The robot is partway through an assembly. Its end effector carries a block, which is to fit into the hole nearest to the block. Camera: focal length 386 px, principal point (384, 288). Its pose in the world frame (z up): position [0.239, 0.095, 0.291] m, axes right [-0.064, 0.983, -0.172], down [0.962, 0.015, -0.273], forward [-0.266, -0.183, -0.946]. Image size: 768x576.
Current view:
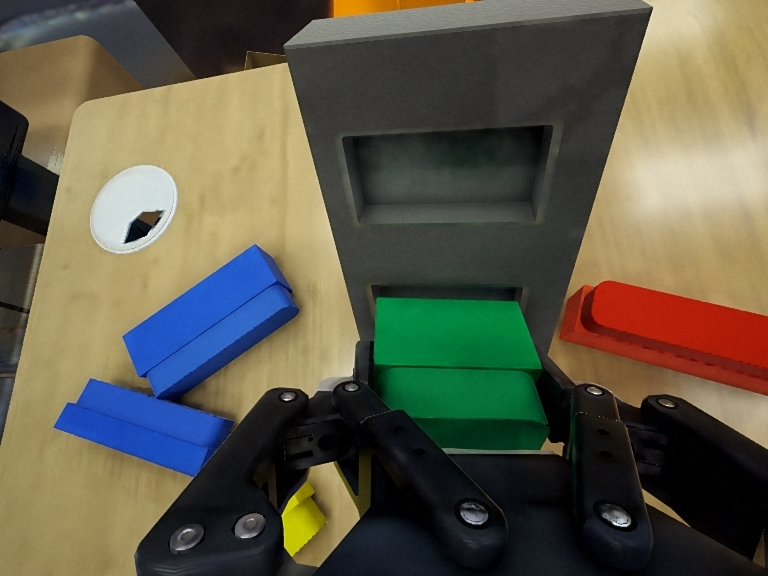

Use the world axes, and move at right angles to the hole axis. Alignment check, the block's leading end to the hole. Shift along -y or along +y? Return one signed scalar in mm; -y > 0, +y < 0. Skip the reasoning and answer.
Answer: -0.4
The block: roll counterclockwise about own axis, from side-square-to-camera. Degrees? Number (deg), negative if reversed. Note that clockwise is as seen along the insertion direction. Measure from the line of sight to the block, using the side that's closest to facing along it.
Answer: -13
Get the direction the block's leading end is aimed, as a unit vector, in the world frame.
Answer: [-0.81, -0.14, -0.56]
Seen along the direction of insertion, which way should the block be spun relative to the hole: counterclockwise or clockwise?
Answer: It should be spun counterclockwise.
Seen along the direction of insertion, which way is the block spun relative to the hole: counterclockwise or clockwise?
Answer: It's spun clockwise.
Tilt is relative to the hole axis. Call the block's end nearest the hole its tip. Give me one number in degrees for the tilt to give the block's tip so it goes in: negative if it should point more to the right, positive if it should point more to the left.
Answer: -8°
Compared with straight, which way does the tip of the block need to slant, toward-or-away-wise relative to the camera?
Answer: Toward the camera
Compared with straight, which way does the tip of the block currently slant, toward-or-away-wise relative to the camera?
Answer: Away from the camera
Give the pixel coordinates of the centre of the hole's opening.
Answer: (444, 312)
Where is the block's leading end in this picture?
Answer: (443, 324)
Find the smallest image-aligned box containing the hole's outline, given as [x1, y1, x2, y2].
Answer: [370, 284, 523, 338]
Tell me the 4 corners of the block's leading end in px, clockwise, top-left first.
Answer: (376, 296), (518, 301), (502, 348), (375, 344)
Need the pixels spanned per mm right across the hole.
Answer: 2.1
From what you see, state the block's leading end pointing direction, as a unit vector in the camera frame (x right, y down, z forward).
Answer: [0.02, -0.63, 0.77]
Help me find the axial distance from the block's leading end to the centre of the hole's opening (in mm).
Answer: 7.1 mm
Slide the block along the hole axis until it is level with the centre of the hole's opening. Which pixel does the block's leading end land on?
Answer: (443, 312)
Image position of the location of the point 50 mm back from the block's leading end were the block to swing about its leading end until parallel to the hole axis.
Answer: (438, 426)
